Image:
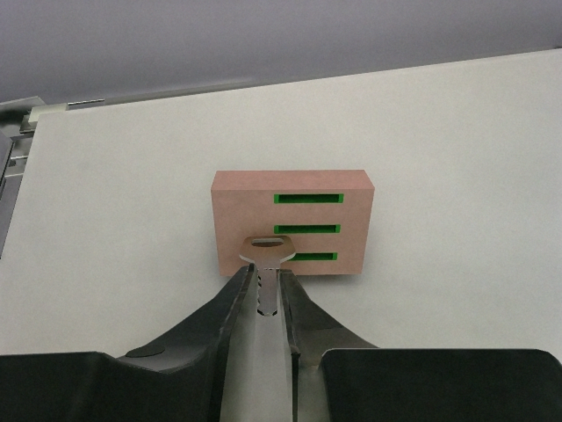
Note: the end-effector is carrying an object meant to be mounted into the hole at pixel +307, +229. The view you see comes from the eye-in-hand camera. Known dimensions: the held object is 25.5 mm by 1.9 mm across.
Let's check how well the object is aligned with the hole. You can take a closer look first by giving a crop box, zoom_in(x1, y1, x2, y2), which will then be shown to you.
zoom_in(180, 140, 410, 370)
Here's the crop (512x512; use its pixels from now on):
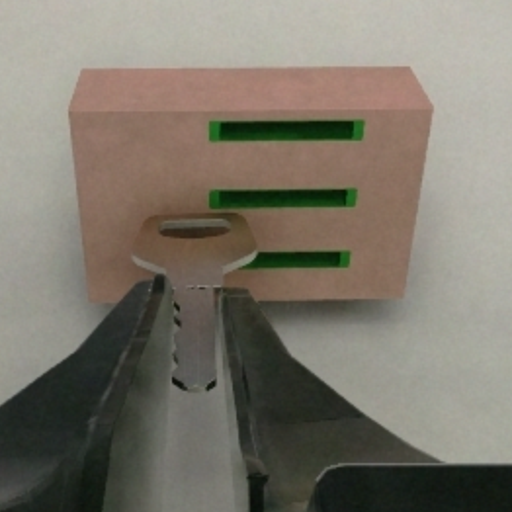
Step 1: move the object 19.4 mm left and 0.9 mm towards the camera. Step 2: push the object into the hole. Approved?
Not yet. That move goes the wrong way. Shift the object 19.4 mm right and 0.9 mm towards the camera. Then guide it straight in.
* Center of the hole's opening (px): (283,198)
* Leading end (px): (194,216)
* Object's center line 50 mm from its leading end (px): (193,388)
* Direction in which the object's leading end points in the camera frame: [-0.03, -0.48, 0.88]
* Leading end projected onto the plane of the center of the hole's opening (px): (194,209)
